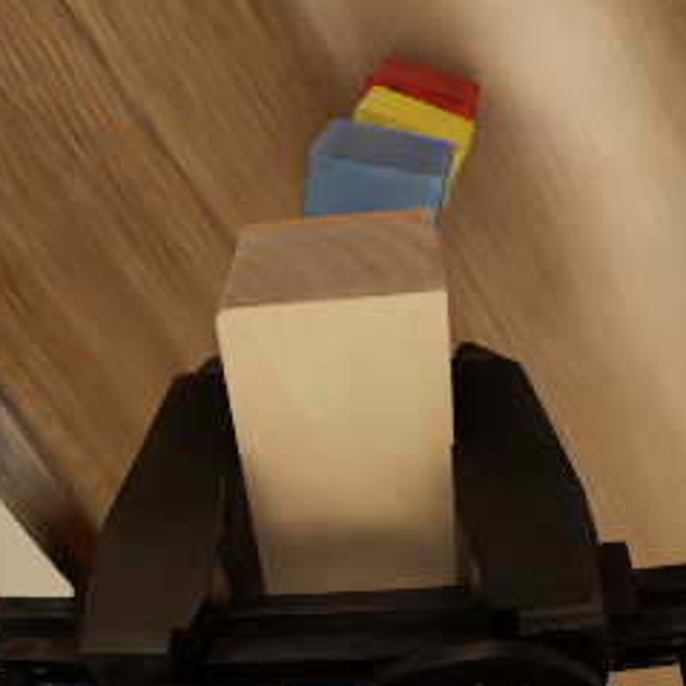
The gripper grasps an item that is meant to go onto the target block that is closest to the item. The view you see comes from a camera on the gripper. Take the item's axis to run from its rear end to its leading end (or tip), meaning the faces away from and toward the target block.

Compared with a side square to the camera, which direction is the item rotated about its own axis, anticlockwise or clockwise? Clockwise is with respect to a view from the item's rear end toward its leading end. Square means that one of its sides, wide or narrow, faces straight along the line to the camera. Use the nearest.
anticlockwise
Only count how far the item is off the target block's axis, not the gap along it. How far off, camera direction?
11 mm too close to the camera.
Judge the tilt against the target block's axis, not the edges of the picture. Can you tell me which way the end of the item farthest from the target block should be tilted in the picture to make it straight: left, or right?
Left
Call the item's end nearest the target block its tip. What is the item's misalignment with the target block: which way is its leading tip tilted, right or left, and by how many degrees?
Left, 8 degrees
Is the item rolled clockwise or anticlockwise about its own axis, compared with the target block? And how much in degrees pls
14° anticlockwise
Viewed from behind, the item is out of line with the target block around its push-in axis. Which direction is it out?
Counterclockwise
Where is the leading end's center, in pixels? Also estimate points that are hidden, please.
(353, 386)
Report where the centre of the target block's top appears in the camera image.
(356, 290)
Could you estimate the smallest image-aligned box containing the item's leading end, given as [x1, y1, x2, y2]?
[239, 207, 448, 531]
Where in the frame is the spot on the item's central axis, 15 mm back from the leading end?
(351, 437)
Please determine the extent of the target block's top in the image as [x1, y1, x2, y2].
[274, 149, 449, 418]
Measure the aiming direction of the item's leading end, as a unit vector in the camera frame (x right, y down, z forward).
[0.05, -0.45, 0.89]
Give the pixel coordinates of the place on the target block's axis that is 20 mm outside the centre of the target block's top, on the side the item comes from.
(341, 330)
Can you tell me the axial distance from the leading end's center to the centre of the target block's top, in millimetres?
57
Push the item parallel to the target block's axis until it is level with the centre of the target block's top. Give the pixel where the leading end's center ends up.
(395, 256)
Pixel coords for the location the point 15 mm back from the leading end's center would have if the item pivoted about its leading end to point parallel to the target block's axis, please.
(337, 434)
